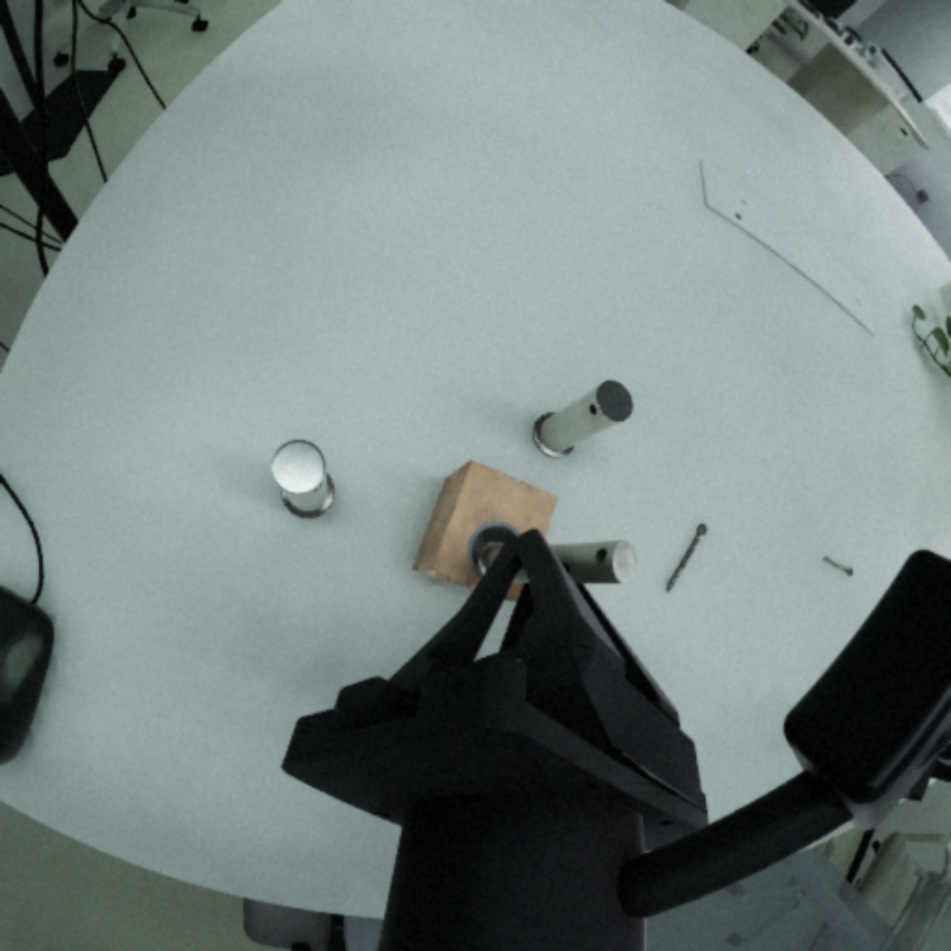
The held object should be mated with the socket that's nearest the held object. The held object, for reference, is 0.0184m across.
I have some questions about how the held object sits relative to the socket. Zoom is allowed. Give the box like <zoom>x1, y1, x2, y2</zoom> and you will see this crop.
<zoom>390, 430, 650, 690</zoom>
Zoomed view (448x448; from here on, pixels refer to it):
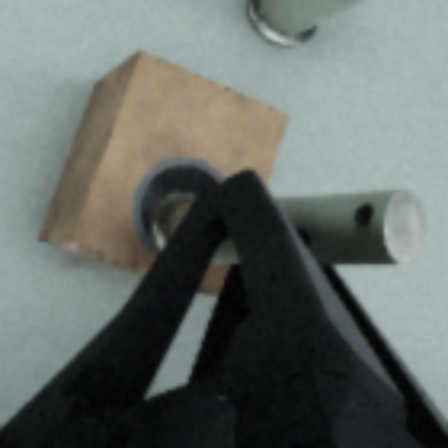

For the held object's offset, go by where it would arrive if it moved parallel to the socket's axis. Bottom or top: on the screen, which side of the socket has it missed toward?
bottom

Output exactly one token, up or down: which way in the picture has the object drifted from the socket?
down

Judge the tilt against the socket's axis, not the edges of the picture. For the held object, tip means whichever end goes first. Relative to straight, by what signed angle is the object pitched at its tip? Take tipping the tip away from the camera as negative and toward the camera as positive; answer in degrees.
+21°

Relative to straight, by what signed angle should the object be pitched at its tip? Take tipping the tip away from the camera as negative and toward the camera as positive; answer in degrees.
-21°

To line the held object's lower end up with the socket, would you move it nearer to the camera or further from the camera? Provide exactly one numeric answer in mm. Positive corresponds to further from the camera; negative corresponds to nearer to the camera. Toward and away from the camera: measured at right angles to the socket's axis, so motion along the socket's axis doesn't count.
2.8

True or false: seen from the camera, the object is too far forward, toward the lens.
True
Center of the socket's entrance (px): (184, 210)
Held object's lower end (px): (178, 232)
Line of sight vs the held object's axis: 40°
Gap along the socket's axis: 3.5 mm
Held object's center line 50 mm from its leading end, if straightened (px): (271, 232)
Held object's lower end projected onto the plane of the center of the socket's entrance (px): (174, 231)
